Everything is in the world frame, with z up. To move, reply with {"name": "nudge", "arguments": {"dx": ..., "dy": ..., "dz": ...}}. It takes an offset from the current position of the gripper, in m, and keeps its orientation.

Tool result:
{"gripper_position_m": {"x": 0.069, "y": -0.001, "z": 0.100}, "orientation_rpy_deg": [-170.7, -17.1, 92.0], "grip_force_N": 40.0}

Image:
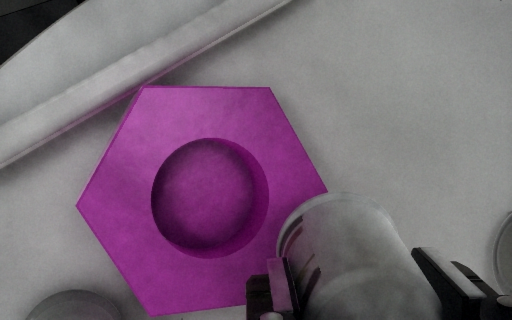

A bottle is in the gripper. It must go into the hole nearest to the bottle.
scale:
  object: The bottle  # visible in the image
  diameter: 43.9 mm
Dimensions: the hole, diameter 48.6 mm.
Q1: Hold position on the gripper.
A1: {"name": "nudge", "arguments": {"dx": 0.000, "dy": 0.000, "dz": 0.000}}
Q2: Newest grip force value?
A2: 40.0 N
